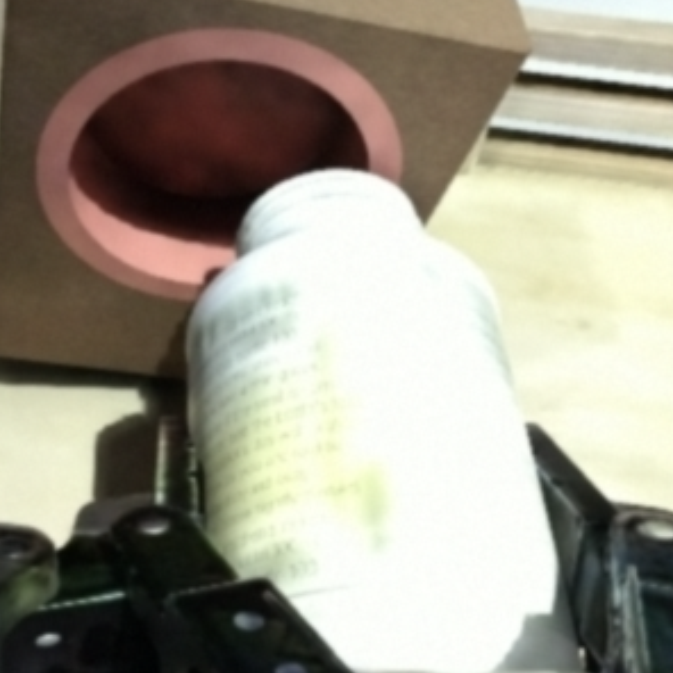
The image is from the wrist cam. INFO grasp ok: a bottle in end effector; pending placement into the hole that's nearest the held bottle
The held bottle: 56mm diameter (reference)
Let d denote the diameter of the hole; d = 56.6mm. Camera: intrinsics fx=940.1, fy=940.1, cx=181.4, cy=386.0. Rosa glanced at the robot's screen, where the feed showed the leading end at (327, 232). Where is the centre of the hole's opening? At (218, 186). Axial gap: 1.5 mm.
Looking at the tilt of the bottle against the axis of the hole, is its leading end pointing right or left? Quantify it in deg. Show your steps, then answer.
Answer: Leading end at (327, 232)
50 mm back along its center line: (353, 452)
If it were straight, that would be at (352, 451)
The difference has a component of 0.7 px right
At about 6.03 px/mm, that's 0.7 / 6.03 = 0.1 mm
Its tail end leans asin(0.1 / 50) = 0° that way
Final answer: 0 degrees

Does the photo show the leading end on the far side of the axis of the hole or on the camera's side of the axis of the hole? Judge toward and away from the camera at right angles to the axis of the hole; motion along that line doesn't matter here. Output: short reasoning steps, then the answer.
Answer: Leading end at (327, 232), hole at (218, 186)
Gap along the axis ≈ 1.5 mm
Pushed straight in, it lands at (326, 227)
Its miss has a component of 50.8 px away from the camera
Scale that way ≈ 3.69 px/mm
Offset = 50.8 / 3.69 = 13.8 mm
Final answer: far side

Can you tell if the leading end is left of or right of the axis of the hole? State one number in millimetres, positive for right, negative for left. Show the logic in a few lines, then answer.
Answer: Leading end at (327, 232), hole at (218, 186)
Gap along the axis ≈ 1.5 mm
Pushed straight in, it lands at (326, 227)
Its miss has a component of 104.8 px right
Scale that way ≈ 5.19 px/mm
Offset = 104.8 / 5.19 = 20.2 mm
Final answer: 20.2

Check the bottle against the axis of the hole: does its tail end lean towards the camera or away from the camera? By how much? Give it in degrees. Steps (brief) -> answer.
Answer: If it were straight, the bottle would be seen about 47° from end-on
It's seen about 47° from end-on
Its tail end leans 47 - 47 = 0°
Final answer: 0 degrees
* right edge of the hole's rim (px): (369, 171)
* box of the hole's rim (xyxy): [68, 59, 368, 284]
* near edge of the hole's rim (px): (200, 60)
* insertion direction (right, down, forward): [0.00, -0.83, 0.56]
